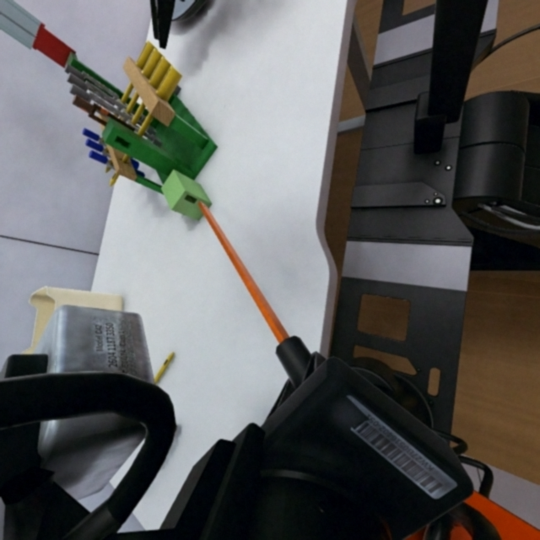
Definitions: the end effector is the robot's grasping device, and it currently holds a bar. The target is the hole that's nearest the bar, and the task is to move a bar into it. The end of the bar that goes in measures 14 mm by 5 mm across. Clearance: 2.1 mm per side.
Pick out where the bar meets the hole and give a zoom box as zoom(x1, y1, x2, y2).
zoom(150, 160, 250, 260)
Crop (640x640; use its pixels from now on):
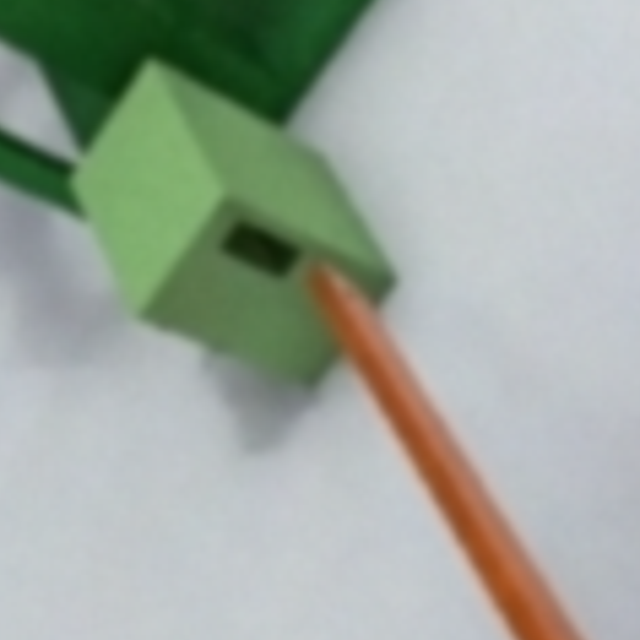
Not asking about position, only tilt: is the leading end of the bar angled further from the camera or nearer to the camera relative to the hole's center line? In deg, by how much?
14° further
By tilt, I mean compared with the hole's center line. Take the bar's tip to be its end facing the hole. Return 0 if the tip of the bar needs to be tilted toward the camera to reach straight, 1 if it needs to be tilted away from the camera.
0
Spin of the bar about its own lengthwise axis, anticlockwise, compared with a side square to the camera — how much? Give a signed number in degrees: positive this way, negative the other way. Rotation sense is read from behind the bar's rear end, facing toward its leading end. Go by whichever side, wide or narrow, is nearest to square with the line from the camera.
21
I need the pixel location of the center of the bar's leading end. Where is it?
[322, 266]
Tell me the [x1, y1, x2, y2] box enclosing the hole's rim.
[216, 218, 305, 280]
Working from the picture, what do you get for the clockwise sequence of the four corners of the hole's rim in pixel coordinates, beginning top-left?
[239, 218], [305, 250], [282, 280], [216, 249]
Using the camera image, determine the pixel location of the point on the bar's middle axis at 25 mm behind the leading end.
[351, 314]
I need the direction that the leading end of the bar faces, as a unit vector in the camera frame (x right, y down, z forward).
[-0.44, -0.60, 0.67]
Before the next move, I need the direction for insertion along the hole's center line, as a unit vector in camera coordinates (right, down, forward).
[-0.48, -0.73, 0.48]
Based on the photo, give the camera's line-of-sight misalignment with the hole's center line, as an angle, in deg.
39
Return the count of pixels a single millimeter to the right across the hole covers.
4.4
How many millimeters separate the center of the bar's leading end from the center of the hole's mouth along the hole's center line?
14.7 mm
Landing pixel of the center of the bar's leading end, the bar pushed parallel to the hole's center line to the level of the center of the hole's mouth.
[300, 228]
